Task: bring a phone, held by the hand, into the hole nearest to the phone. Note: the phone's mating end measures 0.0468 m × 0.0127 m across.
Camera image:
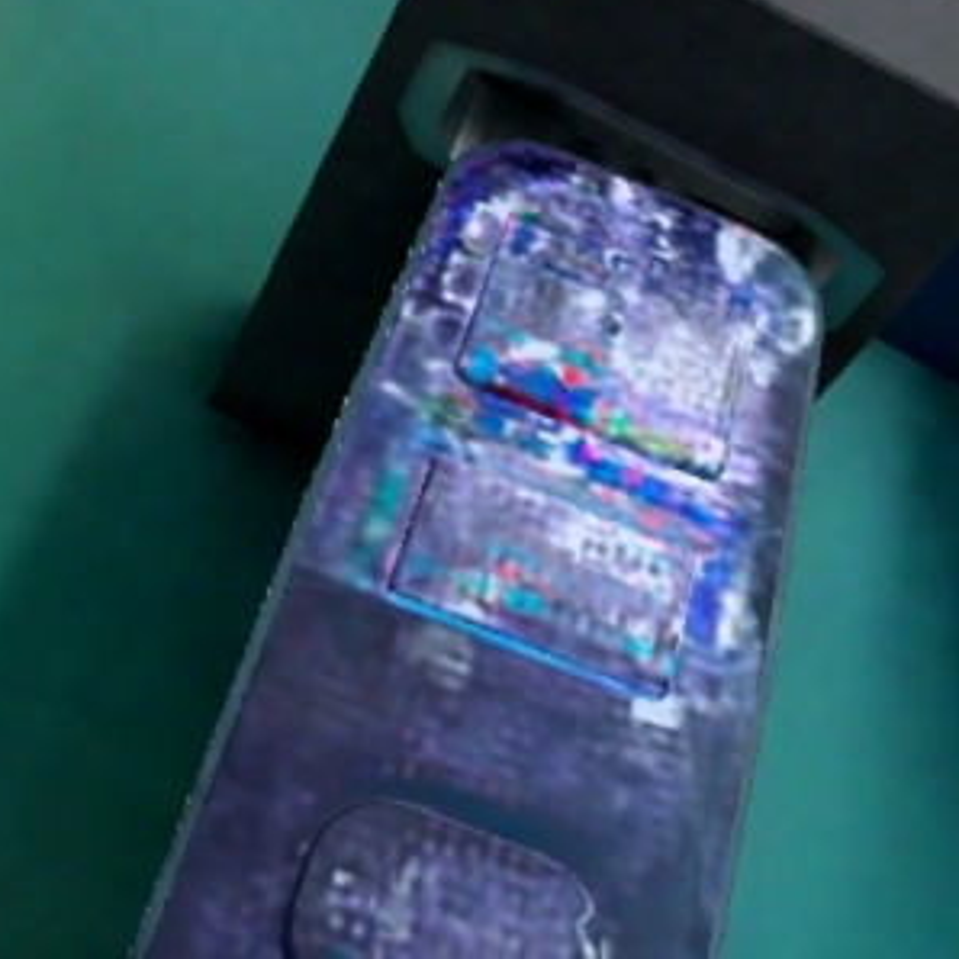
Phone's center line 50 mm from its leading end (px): [546, 540]
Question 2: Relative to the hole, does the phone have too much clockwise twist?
No.
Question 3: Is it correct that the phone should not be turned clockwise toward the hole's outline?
No
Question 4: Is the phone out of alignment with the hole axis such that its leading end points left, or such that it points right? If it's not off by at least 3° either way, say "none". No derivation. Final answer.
none
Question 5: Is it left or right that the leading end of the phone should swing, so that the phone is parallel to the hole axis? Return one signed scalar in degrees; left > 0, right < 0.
1
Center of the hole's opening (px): [637, 196]
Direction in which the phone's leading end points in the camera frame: [0.26, -0.73, 0.63]
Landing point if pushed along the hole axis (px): [644, 196]
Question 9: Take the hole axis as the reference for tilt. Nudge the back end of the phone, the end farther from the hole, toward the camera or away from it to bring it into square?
Toward the camera
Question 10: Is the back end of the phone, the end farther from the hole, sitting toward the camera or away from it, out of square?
Away from it
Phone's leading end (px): [641, 209]
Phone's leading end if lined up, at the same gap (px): [633, 208]
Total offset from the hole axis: 1 mm
